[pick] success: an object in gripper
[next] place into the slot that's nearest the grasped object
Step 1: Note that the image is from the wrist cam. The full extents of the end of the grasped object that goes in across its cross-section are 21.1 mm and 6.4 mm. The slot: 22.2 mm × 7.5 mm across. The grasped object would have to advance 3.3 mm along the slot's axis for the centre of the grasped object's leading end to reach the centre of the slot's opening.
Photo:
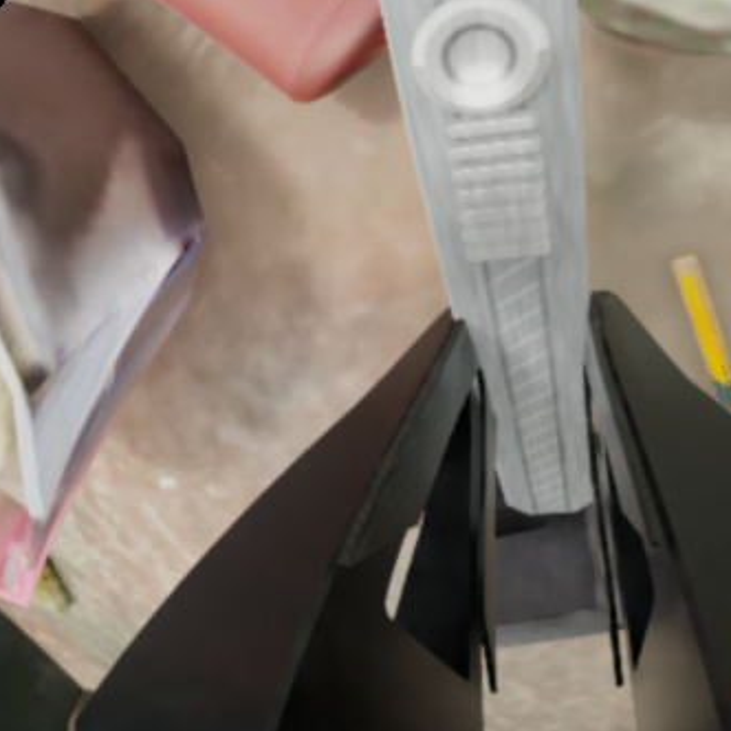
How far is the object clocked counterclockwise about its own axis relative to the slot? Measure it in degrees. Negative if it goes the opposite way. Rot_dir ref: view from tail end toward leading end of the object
-3
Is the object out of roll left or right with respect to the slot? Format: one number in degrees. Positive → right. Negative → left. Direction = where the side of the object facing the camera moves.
-3
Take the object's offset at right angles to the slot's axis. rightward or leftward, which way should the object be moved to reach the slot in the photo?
leftward
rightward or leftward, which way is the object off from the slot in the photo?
rightward
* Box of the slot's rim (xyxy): [466, 498, 548, 543]
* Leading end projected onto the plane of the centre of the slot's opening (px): x=556, y=508
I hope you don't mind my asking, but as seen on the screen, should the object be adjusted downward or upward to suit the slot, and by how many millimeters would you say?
Downward, 2 mm
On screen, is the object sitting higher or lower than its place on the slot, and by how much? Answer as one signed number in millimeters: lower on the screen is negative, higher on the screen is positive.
+2 mm
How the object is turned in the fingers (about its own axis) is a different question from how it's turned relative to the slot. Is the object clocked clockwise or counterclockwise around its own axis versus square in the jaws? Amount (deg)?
Clockwise, 1°
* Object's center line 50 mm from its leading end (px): x=529, y=348
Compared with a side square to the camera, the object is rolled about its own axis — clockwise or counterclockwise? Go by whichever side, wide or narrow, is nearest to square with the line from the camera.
Clockwise
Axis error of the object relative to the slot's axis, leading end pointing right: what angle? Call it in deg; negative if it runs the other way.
-13
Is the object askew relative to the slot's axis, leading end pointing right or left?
Left
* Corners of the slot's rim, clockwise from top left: x=466, y=516, x=545, y=498, x=548, y=527, x=467, y=543
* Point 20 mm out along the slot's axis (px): x=471, y=494
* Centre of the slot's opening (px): x=505, y=521
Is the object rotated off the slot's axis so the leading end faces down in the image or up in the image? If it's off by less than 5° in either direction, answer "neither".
Down
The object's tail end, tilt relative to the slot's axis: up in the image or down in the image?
Up
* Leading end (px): x=552, y=504
